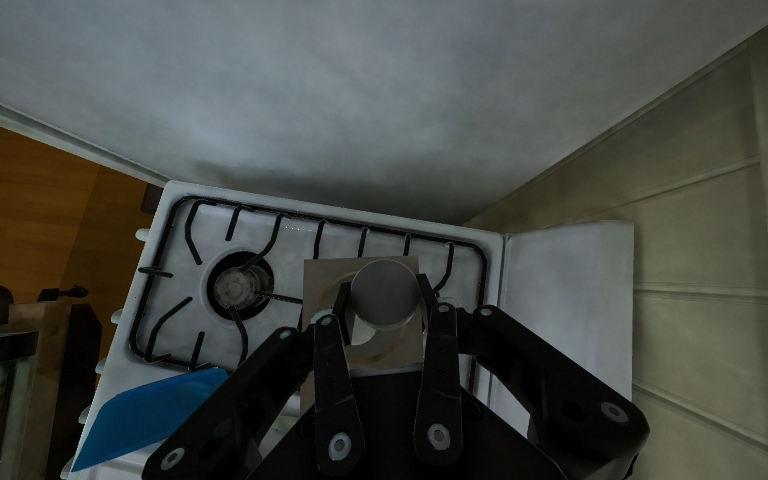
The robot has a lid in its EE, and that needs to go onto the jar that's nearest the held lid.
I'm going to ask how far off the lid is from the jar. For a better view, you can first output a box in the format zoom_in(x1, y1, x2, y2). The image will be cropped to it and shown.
zoom_in(280, 190, 490, 400)
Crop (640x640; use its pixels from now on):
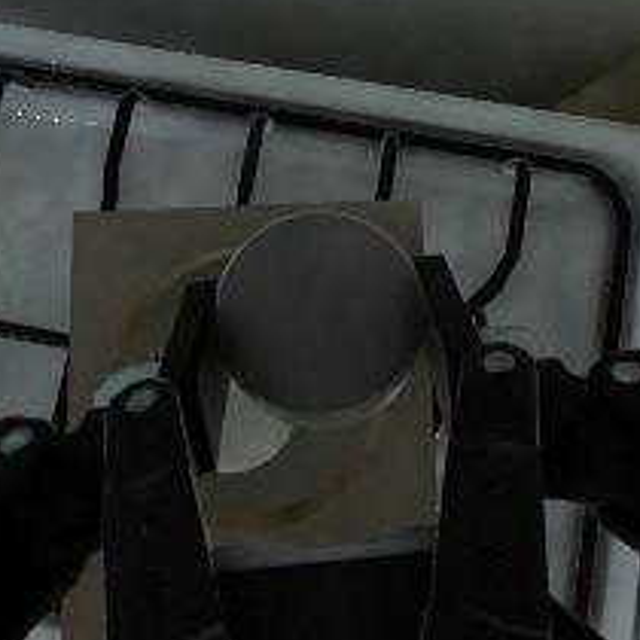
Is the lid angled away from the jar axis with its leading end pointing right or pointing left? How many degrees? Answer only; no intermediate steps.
1.5° right
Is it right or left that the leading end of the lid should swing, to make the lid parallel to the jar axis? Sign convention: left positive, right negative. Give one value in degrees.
+1.5
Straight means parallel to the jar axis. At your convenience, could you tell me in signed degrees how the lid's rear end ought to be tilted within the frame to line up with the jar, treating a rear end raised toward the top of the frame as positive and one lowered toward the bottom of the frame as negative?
-21.2°
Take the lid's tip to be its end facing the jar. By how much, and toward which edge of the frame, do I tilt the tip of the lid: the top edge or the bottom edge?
21.2° toward the top edge
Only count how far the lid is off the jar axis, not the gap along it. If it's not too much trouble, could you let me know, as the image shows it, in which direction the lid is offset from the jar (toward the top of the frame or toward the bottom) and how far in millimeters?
Toward the top of the frame, 22.4 mm
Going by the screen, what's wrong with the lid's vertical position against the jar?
It's high
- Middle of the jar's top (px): (226, 397)
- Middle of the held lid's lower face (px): (321, 323)
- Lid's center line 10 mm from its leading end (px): (319, 310)
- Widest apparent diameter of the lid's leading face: 199 px
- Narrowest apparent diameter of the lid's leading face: 196 px
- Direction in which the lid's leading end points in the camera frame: [0.05, 0.49, 0.87]
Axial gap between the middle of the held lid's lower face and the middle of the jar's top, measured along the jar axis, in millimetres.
Unclear from nearly end-on: probably 17 to 38 mm. A look from the side would settle it.
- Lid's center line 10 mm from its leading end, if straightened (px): (320, 328)
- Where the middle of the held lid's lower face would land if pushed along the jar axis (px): (322, 311)
